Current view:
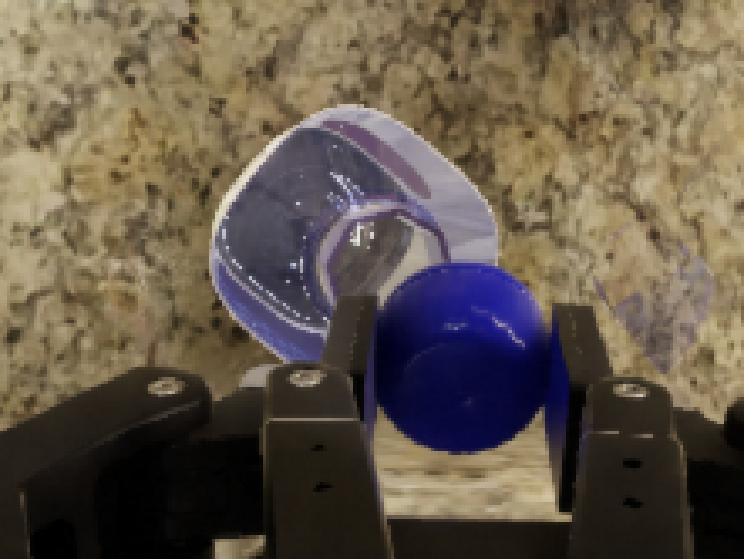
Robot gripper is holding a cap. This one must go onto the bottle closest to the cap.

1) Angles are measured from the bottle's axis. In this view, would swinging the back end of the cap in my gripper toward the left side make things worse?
Yes
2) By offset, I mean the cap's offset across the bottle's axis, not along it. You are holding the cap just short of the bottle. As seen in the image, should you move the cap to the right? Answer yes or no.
No
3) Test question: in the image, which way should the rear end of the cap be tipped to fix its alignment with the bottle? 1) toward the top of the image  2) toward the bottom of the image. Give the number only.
1
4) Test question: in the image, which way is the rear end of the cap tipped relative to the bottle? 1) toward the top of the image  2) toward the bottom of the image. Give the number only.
2
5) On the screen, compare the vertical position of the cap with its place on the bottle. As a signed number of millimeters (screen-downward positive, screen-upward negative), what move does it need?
-9 mm
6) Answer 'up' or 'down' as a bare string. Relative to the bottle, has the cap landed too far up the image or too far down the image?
down
